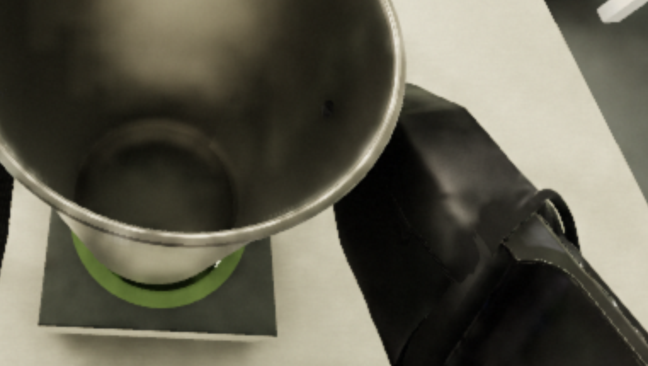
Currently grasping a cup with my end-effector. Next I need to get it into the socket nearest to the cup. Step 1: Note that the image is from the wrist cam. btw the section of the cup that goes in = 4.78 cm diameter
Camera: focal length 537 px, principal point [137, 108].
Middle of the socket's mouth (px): [159, 213]
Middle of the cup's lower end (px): [155, 200]
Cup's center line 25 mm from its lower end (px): [160, 168]
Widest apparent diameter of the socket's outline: 149 px
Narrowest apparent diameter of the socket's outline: 145 px
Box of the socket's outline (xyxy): [85, 144, 233, 291]
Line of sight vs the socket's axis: 15 degrees
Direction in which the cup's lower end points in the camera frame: [-0.02, 0.45, 0.89]
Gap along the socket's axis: 32.2 mm
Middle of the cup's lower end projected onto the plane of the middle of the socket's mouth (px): [150, 228]
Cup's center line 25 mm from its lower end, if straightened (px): [161, 170]

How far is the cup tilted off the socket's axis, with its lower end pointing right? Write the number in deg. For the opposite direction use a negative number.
0

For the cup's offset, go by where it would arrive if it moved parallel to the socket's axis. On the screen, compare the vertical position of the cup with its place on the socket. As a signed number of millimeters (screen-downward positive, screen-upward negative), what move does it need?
-5.0 mm

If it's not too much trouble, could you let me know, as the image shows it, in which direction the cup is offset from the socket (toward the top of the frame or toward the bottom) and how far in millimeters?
Toward the bottom of the frame, 5.0 mm

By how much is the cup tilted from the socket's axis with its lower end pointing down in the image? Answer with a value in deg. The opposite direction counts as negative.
1

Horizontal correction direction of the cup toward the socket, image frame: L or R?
R
